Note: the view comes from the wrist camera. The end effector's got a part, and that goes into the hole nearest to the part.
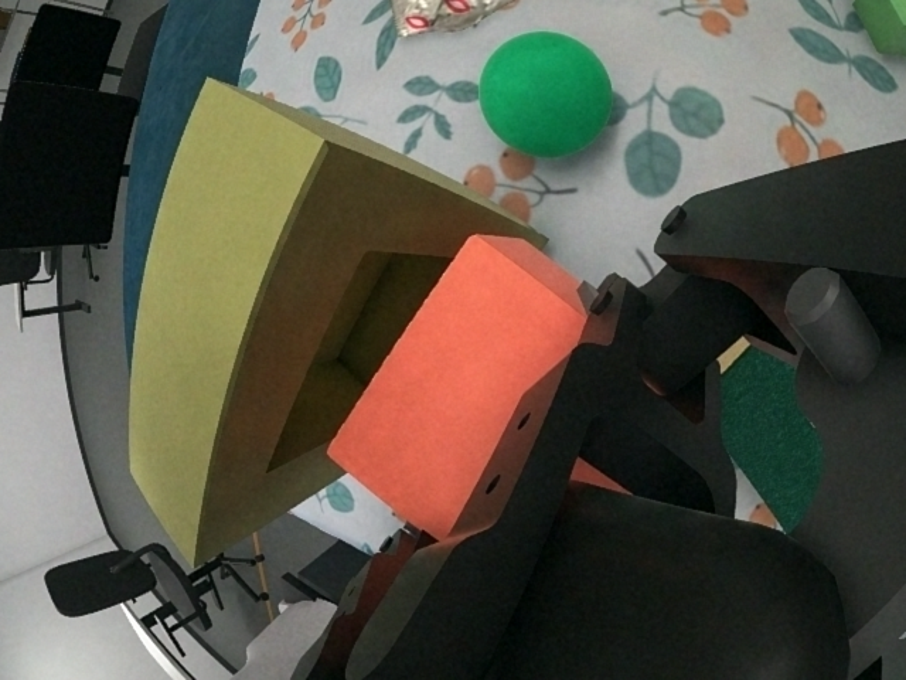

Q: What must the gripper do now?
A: Swing the part's tail end 8° to the near side, pivoting on its leading end. Move the part 16.9 mm toward the bottom of the picture and 1.9 mm to the near side. Then slide it straight in.
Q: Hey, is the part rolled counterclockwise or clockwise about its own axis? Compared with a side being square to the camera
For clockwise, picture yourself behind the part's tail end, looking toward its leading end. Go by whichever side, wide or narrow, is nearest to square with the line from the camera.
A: counterclockwise
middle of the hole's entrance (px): [381, 358]
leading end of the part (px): [434, 330]
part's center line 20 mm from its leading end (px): [486, 372]
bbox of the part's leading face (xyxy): [323, 231, 521, 453]
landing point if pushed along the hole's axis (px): [419, 317]
